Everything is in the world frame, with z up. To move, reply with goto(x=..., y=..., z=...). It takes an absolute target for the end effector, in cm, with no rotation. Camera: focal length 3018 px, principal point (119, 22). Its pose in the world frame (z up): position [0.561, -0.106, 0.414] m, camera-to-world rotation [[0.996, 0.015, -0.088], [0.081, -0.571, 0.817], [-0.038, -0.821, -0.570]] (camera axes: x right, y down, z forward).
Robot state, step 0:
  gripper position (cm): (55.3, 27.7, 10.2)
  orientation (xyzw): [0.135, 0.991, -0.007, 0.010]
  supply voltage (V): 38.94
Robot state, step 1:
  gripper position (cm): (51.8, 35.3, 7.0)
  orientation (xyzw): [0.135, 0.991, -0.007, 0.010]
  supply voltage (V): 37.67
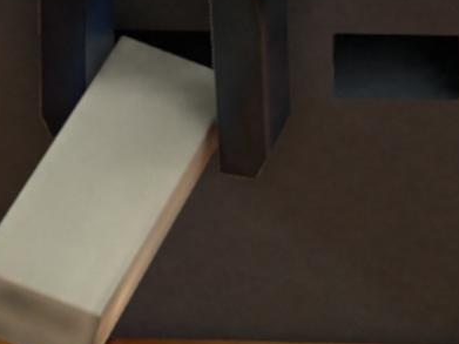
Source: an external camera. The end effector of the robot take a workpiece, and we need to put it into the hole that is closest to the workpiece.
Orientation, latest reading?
[0.135, 0.991, -0.007, 0.010]
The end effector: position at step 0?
(55.3, 27.7, 10.2)
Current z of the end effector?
7.0 cm
